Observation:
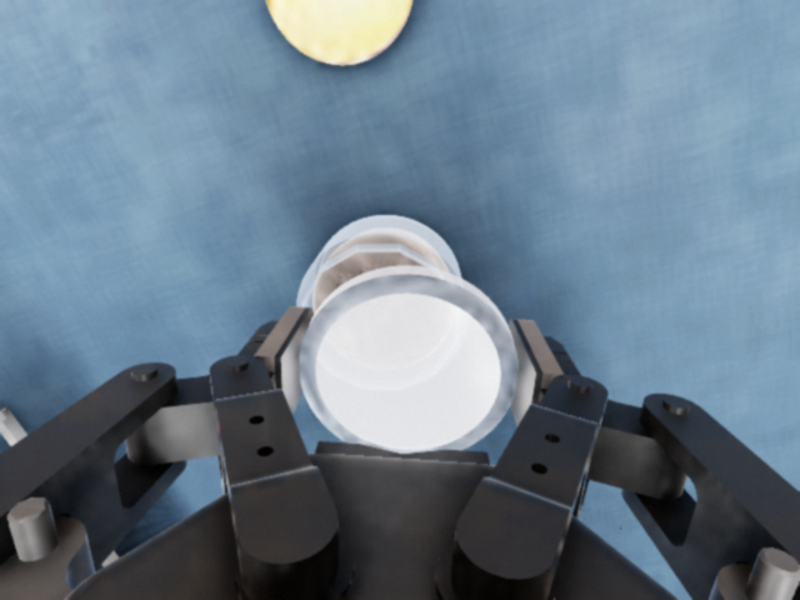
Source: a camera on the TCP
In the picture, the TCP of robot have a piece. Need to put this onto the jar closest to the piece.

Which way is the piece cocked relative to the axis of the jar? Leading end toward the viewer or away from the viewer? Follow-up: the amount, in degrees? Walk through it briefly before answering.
Leading end at (408, 364)
10 mm back along its center line: (406, 383)
If it were straight, that would be at (407, 382)
The difference has a component of 1.1 px away from the viewer
At about 3.13 px/mm, that's 1.1 / 3.13 = 0.4 mm
Its tail end leans asin(0.4 / 10) = 2° that way, so its leading end points toward the viewer
=> Toward, 2°
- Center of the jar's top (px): (380, 323)
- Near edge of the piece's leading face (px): (422, 266)
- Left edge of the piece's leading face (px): (303, 350)
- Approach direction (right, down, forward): [0.05, -0.39, 0.92]
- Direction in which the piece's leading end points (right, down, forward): [0.05, -0.42, 0.91]
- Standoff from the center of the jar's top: 26.4 mm
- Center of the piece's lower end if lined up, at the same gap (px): (373, 362)
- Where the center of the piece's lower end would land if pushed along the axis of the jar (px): (410, 324)
